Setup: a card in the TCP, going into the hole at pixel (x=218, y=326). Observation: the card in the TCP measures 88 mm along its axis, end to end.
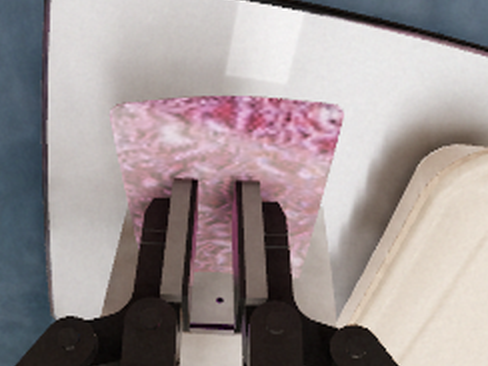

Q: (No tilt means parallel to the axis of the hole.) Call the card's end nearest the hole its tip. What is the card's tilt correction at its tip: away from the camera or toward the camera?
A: The tip needs 13° toward the camera.
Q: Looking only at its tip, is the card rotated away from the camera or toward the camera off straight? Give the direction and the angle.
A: Away from the camera, 13°
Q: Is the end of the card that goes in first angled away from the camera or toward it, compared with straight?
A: away
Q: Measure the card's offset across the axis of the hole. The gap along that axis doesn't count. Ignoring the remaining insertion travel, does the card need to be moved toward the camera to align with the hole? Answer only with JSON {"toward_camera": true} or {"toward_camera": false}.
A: {"toward_camera": true}
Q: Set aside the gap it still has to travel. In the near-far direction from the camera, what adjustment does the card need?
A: Move it nearer the camera.
